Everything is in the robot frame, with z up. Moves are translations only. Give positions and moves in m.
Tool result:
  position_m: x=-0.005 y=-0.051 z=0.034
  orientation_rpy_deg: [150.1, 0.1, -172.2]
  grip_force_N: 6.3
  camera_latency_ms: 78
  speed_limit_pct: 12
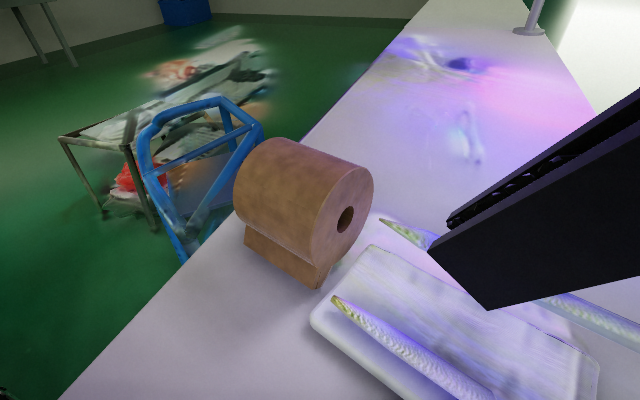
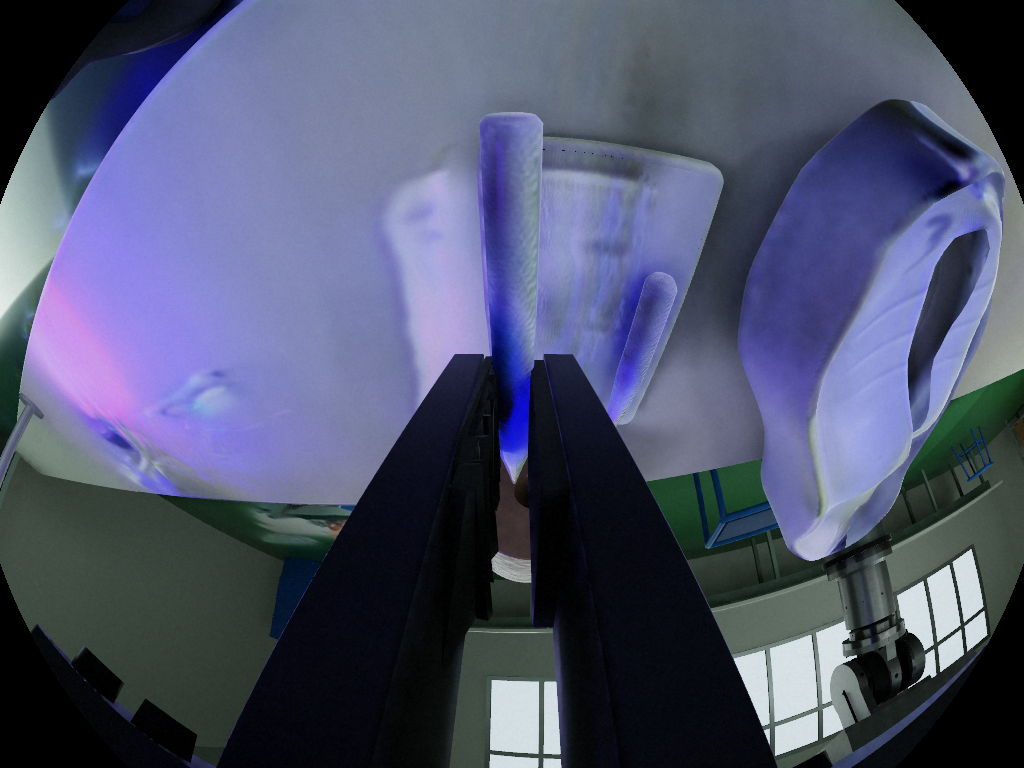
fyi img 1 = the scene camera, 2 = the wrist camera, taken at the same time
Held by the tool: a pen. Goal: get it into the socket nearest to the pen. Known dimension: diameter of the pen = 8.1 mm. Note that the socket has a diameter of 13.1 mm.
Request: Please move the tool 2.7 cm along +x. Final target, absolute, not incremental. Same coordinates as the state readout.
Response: x=0.022 y=-0.051 z=0.034
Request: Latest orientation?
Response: [150.1, 0.1, -172.2]
